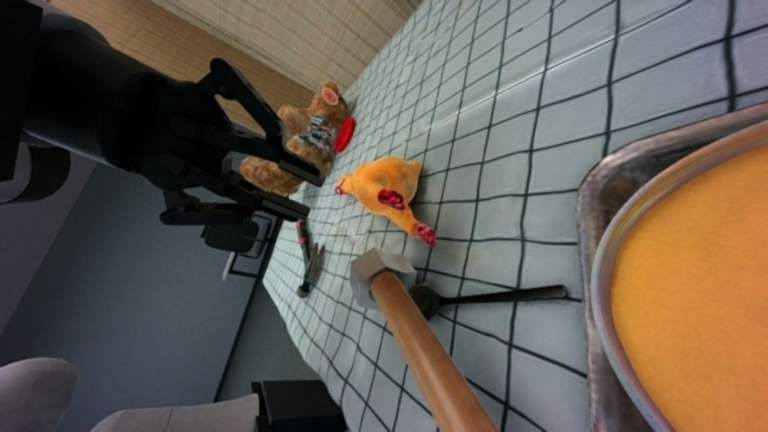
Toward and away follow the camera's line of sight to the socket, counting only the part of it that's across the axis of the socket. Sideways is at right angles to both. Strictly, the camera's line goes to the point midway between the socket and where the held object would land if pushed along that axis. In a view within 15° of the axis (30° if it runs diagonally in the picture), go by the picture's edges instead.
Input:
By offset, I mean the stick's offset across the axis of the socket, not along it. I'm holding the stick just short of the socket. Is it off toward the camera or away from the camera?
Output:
It's off toward the camera.
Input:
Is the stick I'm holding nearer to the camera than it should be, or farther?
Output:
It's nearer than it should be.
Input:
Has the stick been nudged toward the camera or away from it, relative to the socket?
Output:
Toward it
